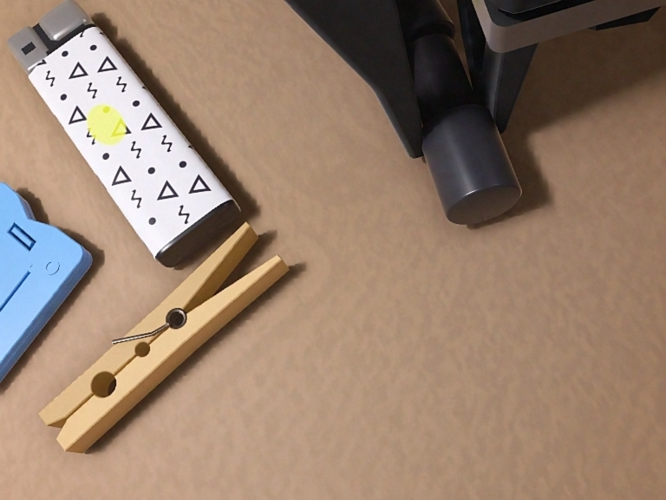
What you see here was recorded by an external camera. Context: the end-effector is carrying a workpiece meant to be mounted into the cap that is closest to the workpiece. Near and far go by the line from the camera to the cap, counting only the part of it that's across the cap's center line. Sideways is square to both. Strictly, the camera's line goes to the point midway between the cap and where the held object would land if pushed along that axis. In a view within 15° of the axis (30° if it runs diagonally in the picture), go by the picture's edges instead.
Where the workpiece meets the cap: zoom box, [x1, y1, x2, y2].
[330, 0, 620, 290]
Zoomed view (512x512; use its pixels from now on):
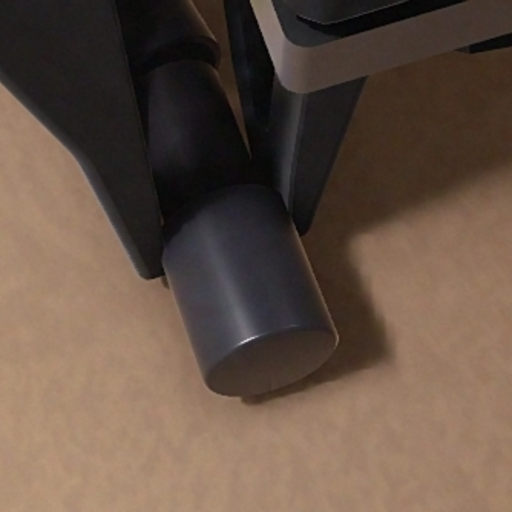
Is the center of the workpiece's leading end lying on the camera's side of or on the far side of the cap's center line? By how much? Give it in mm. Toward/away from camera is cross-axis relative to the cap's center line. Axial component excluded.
0.4 mm to the camera's side
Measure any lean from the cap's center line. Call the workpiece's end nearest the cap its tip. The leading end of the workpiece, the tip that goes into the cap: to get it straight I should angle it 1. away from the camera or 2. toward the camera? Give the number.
2
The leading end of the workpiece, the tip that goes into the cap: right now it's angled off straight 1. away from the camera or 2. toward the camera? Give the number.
1
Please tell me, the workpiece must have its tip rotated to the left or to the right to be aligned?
To the left.
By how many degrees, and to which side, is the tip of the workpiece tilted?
9° to the right
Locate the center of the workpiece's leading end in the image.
[171, 93]
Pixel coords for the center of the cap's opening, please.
[165, 84]
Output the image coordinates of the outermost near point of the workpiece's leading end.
[156, 67]
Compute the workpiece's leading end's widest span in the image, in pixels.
100
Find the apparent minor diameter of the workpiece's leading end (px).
57
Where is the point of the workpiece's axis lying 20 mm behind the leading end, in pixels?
[215, 211]
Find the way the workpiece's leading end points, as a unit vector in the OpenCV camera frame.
[-0.24, -0.89, 0.39]
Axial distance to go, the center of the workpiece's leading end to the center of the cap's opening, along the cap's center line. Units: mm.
2.1 mm
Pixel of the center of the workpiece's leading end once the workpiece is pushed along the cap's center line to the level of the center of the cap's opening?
[164, 82]
